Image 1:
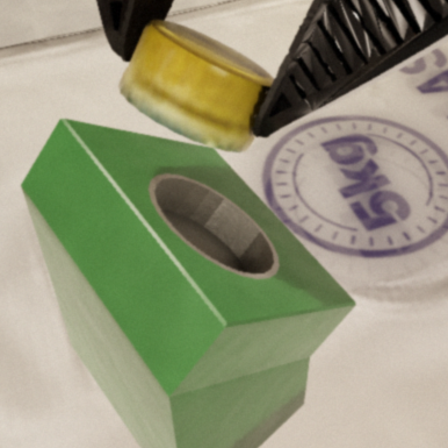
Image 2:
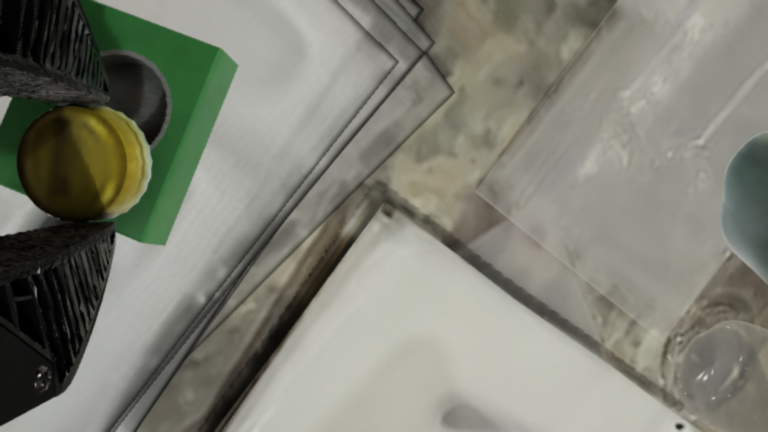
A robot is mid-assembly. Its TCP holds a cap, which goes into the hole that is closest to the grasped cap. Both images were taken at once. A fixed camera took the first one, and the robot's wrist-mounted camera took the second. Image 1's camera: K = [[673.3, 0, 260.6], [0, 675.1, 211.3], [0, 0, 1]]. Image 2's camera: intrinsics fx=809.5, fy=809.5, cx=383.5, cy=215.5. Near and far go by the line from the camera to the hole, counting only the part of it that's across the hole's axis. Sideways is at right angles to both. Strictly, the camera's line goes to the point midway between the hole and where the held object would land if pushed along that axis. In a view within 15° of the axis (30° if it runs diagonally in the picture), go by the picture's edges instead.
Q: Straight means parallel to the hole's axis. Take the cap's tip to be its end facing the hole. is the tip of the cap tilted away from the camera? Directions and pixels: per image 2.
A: yes
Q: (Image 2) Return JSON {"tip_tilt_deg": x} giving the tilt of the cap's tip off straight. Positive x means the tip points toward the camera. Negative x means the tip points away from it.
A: {"tip_tilt_deg": -4}
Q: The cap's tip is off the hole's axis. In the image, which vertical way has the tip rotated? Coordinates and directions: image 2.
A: Up
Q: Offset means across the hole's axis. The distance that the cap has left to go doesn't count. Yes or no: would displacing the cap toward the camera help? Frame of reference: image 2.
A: No
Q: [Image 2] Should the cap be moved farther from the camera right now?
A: Yes
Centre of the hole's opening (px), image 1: (216, 223)
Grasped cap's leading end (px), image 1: (186, 115)
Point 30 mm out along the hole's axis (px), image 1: (303, 106)
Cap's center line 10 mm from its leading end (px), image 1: (207, 69)
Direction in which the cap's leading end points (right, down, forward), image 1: [-0.45, 0.83, 0.33]
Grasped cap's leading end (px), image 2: (96, 163)
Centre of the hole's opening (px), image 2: (114, 107)
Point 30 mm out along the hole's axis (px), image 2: (60, 79)
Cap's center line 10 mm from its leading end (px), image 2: (78, 163)
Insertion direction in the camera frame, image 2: [0.08, 0.08, 0.99]
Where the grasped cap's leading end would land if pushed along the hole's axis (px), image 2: (120, 171)
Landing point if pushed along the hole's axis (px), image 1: (147, 172)
